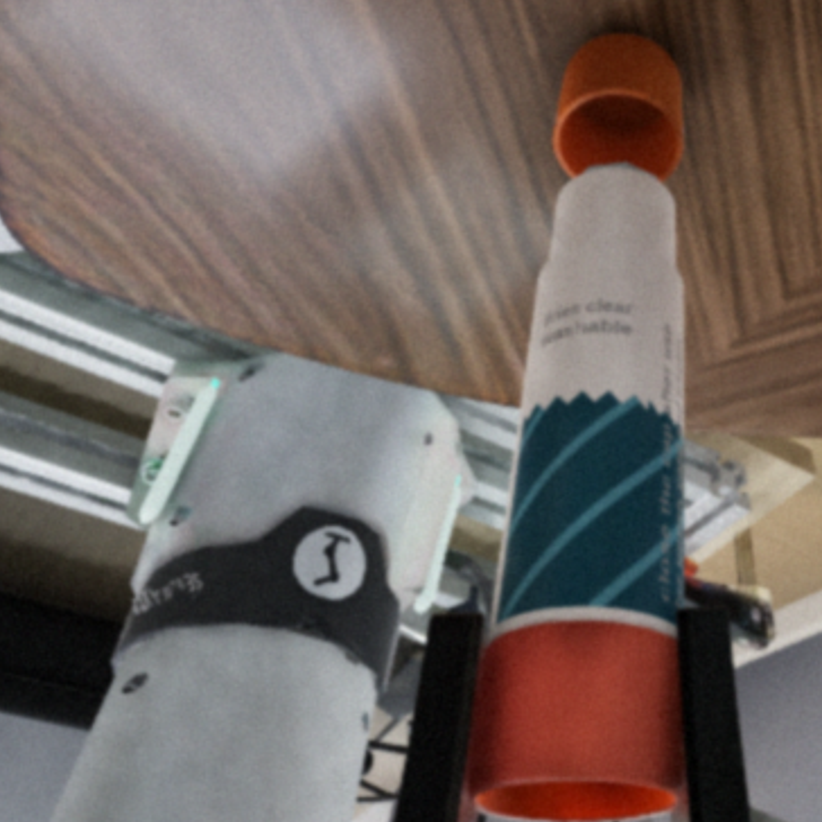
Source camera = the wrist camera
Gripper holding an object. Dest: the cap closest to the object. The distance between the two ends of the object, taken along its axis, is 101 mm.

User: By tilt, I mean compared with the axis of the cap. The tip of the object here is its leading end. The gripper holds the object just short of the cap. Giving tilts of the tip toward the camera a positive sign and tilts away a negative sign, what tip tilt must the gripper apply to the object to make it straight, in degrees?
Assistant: -8°
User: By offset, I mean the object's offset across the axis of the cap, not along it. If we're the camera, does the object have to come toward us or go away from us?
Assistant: toward us
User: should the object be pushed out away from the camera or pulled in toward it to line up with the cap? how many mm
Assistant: pulled in toward the camera, 7 mm
